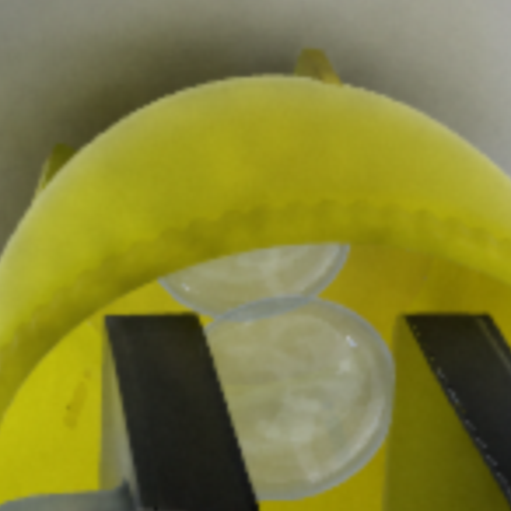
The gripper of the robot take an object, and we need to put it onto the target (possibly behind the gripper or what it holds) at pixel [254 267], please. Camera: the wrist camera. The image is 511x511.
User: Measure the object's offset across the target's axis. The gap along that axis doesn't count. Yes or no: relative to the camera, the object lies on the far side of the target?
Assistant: No

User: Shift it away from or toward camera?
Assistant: Away

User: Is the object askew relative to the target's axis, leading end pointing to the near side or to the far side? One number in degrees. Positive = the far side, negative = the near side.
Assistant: +1
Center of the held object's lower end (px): [275, 379]
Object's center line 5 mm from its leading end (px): [285, 420]
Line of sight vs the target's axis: 40 deg
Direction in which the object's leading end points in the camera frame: [-0.03, -0.61, 0.79]
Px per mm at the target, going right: 10.7

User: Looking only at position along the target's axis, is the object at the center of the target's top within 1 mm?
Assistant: No
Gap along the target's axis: 25.5 mm
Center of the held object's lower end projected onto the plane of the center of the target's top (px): [240, 192]
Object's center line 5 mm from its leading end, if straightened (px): [283, 421]
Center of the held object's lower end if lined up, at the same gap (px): [290, 456]
